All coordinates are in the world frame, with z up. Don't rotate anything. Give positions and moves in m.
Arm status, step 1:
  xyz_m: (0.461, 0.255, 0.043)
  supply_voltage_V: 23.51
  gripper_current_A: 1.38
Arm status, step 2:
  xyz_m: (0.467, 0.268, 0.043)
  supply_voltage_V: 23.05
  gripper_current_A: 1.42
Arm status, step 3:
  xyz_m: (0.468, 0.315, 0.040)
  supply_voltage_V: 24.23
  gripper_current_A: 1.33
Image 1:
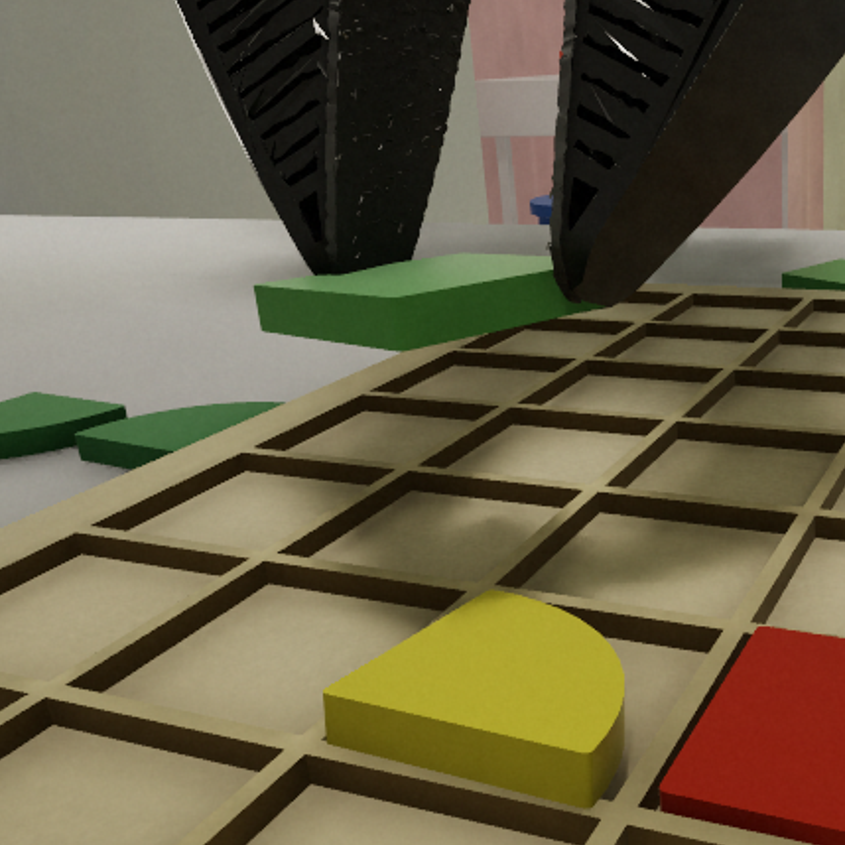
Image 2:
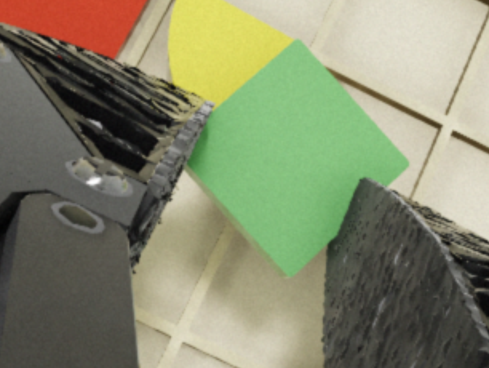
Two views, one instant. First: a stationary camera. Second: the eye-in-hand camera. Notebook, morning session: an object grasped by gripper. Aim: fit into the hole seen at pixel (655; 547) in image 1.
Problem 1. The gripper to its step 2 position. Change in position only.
(-0.001, -0.047, 0.003)

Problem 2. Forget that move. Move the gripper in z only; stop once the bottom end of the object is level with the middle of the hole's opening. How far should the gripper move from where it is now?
(0.000, 0.000, -0.031)
